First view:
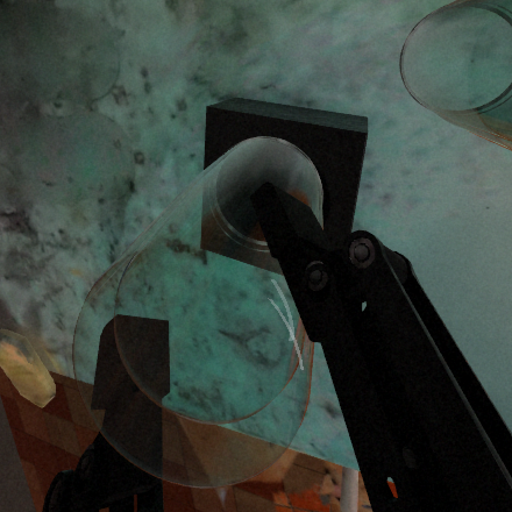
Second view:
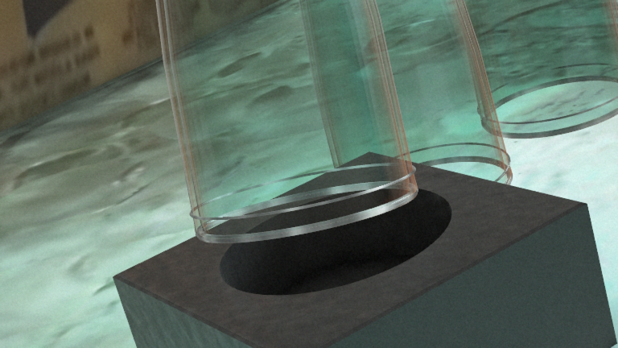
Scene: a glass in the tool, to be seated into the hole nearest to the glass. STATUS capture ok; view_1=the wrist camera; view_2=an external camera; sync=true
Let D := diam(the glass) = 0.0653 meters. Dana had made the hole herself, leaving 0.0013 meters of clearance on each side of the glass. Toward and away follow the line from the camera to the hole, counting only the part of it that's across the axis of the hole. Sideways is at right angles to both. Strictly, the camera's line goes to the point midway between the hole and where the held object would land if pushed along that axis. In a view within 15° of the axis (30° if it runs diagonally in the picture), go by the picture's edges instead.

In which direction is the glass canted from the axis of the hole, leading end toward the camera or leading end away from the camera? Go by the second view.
toward

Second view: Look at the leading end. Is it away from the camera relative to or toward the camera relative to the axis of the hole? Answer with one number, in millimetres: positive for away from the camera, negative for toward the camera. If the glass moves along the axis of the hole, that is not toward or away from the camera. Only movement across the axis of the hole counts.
4.2

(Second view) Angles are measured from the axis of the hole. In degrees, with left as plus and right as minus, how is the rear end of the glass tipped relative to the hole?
-4.5°

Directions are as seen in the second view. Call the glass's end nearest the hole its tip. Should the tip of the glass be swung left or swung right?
It should be swung right.

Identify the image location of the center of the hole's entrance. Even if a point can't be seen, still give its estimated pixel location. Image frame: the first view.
(273, 196)

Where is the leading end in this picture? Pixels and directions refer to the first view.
(266, 190)

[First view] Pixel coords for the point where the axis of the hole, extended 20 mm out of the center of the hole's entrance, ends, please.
(262, 212)

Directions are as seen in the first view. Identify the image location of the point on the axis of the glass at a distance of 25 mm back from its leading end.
(258, 207)

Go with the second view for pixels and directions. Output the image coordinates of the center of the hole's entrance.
(334, 237)

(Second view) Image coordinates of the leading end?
(307, 214)

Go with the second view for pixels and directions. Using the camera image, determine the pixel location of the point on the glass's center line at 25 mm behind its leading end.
(289, 128)

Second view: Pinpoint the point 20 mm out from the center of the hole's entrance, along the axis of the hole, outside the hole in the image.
(316, 173)

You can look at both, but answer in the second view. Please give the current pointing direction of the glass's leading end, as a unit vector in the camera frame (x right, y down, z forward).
[0.20, 0.97, 0.13]

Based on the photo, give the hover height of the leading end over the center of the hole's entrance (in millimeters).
7.5

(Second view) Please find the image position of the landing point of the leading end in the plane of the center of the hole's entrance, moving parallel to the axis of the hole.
(314, 237)

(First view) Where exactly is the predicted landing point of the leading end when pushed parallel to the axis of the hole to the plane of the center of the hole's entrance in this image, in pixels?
(270, 185)

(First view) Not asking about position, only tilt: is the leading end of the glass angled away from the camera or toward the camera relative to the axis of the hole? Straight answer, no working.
away

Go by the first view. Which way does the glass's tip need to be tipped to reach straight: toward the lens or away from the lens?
Toward the lens, by 11.7°.
